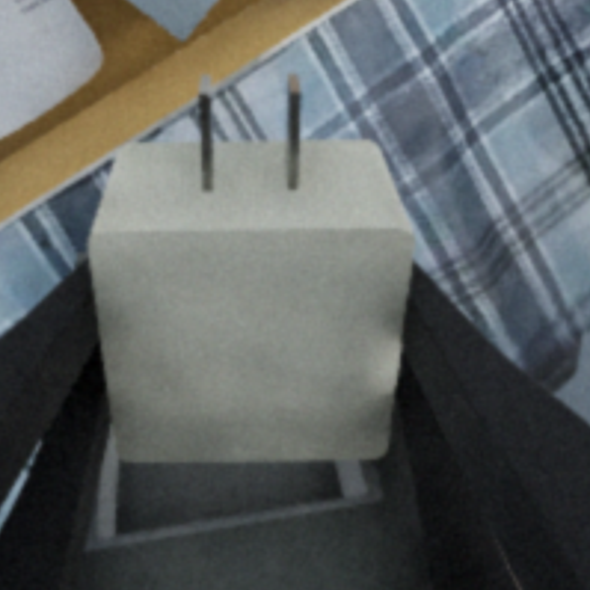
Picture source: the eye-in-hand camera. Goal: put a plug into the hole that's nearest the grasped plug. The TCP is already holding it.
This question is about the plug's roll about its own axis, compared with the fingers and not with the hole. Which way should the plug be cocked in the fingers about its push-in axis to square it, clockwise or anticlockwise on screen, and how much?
clockwise, 3°

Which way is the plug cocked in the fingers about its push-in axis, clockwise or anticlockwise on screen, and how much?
anticlockwise, 3°

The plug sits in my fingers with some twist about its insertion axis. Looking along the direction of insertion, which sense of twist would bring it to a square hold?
Clockwise

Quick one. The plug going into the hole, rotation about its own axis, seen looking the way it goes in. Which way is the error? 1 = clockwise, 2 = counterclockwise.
1

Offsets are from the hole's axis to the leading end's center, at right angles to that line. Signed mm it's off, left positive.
-4.5 mm

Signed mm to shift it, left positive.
4.5 mm

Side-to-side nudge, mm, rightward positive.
-4.5 mm

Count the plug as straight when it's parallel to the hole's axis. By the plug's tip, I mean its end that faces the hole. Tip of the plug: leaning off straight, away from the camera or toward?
Toward

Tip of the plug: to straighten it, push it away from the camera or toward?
Away
